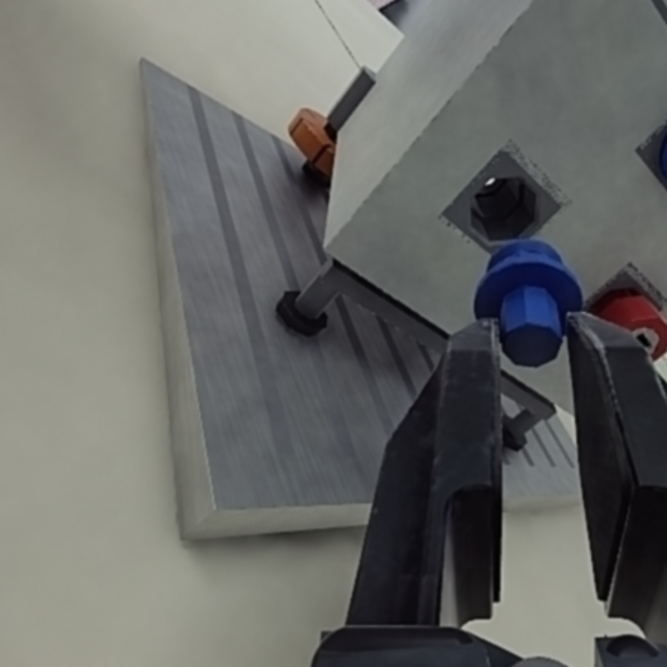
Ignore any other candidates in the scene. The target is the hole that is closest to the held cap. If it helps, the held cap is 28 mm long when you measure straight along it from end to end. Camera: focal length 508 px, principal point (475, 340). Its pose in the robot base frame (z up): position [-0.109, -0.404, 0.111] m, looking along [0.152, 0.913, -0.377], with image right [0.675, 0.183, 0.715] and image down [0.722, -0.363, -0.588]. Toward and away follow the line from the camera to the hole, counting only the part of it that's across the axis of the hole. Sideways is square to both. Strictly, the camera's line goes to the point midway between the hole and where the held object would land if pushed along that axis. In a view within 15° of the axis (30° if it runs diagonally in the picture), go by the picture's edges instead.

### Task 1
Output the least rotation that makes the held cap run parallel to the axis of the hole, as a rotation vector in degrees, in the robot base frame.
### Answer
[-9, -4, 6]
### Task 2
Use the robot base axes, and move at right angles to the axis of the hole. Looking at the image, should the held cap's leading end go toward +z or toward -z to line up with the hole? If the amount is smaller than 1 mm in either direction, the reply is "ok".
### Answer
+z
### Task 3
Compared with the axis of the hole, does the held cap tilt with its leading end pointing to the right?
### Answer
yes
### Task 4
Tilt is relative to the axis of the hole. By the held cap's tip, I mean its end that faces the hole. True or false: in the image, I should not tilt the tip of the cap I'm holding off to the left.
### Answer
False
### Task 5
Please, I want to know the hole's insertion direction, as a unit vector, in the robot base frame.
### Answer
[-0.44, 0.90, -0.06]
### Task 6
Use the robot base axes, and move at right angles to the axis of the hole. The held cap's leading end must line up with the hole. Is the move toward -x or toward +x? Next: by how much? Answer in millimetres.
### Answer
1.3 mm +x
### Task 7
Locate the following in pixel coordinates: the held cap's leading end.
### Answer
(524, 269)
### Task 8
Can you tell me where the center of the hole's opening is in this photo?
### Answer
(504, 211)
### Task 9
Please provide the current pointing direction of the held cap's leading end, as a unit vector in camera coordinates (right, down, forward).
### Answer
[0.02, -0.64, 0.77]
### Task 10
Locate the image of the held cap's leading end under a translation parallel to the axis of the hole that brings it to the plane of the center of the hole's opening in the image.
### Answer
(496, 213)
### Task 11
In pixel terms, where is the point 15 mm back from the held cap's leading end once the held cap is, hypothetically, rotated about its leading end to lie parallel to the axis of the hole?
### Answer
(541, 304)
